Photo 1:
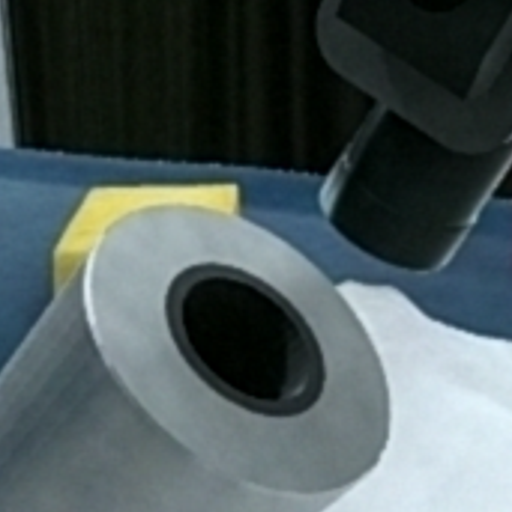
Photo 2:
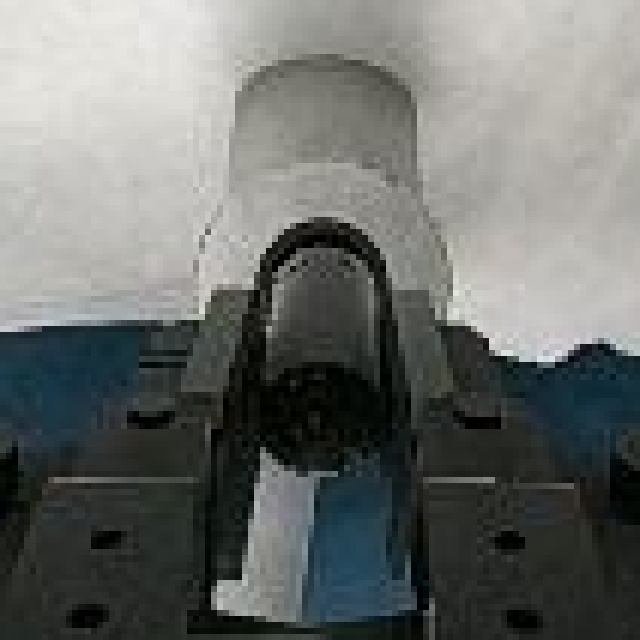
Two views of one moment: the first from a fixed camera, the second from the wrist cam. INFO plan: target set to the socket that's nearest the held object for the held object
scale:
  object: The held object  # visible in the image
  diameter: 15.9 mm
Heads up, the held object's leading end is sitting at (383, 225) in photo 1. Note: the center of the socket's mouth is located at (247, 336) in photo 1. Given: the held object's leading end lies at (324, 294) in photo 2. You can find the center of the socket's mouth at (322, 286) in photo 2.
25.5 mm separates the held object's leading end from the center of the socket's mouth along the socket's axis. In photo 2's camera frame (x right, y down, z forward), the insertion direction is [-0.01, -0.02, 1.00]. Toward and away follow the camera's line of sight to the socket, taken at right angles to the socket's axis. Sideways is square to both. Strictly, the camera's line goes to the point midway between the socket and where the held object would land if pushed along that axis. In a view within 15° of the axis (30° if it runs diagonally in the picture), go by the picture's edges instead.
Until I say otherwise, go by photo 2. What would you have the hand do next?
Tilt the held object's back end 11° toward the top of the picture, pivoting on its leading end. Move the held object 2 mm toward the bottom of the picture. Then slide it straight in.
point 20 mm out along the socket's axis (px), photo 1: (340, 239)
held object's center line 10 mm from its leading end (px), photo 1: (428, 153)
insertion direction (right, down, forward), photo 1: [-0.45, 0.59, 0.67]
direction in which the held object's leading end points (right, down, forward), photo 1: [-0.33, 0.73, 0.60]
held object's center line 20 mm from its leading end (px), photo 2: (322, 344)
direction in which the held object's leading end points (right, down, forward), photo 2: [0.00, -0.21, 0.98]
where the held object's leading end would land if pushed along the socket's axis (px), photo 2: (323, 272)
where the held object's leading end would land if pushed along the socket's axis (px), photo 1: (259, 351)

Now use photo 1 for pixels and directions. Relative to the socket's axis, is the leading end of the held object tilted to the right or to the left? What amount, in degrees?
11° right

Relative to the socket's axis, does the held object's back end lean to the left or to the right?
left
